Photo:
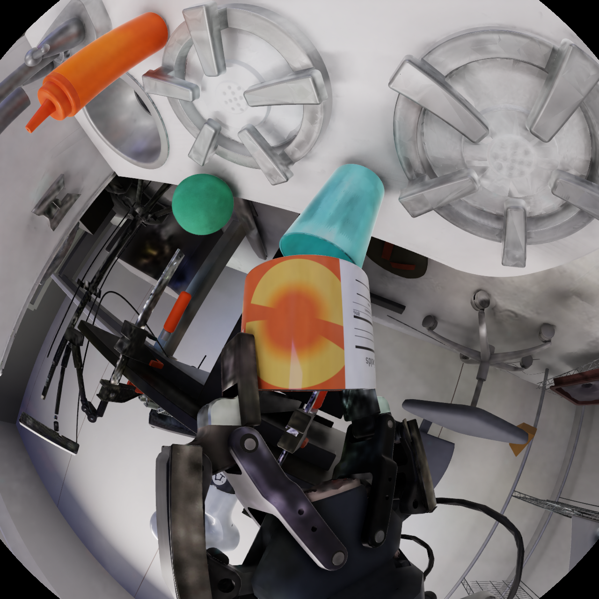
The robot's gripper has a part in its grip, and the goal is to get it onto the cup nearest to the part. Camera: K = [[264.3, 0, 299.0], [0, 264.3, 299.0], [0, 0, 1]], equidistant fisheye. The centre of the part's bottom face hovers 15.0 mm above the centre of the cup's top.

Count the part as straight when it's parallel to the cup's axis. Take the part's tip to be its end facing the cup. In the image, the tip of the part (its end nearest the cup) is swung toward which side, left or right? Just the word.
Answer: left
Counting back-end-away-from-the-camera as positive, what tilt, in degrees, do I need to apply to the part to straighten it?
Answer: 4.9 degrees
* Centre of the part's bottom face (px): (306, 284)
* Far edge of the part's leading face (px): (297, 304)
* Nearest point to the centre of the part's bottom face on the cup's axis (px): (306, 284)
